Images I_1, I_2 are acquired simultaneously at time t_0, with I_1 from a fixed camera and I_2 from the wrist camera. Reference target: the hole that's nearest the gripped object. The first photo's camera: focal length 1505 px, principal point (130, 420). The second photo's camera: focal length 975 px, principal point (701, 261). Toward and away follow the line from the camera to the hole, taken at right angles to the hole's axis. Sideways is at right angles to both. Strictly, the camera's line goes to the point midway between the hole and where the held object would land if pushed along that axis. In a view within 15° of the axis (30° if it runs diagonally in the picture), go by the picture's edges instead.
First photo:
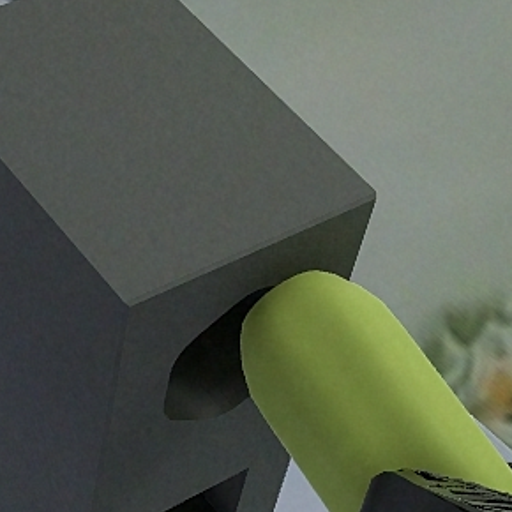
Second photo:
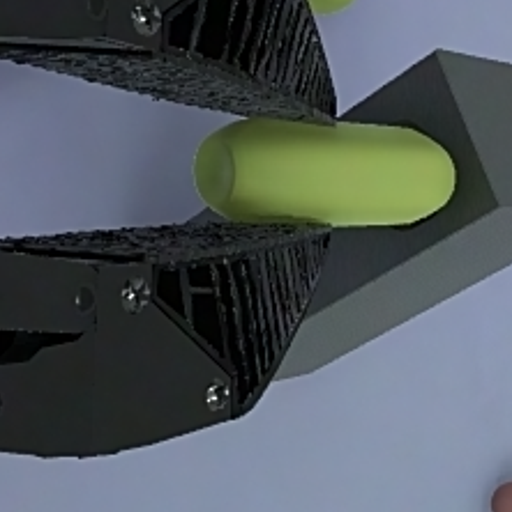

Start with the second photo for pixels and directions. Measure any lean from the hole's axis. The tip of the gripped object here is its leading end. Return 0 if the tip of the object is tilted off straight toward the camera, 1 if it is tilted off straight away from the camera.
0
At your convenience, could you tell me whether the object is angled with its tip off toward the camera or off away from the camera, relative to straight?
Toward
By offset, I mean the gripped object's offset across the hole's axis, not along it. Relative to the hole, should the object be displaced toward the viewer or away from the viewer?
Away from the viewer
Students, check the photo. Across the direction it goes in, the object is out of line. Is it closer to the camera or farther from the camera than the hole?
Closer
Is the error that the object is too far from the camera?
No
